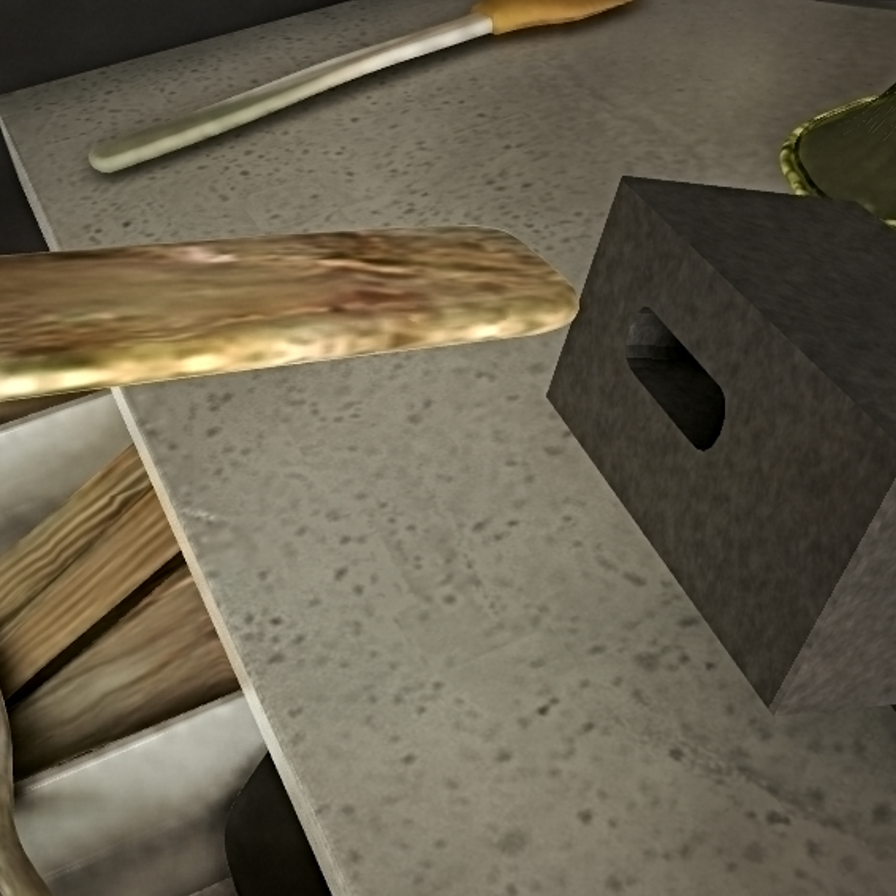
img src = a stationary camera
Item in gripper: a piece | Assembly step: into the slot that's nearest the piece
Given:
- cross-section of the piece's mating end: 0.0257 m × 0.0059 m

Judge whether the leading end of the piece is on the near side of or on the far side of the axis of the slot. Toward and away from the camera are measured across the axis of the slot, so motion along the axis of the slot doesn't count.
near side

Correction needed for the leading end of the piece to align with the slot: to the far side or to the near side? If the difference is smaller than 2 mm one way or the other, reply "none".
far side

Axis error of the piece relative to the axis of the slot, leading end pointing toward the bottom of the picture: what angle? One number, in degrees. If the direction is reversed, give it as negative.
-9

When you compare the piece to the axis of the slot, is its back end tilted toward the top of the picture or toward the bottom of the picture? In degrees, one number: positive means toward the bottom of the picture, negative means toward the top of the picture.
9

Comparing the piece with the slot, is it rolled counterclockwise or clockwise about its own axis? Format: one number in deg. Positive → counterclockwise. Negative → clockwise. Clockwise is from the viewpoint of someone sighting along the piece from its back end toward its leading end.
-1

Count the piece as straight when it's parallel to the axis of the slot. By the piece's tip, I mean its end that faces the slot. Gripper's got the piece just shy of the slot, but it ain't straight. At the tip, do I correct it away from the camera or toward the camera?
Toward
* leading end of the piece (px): [547, 272]
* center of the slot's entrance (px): [672, 377]
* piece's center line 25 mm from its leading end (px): [395, 289]
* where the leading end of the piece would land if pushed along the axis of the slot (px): [727, 285]
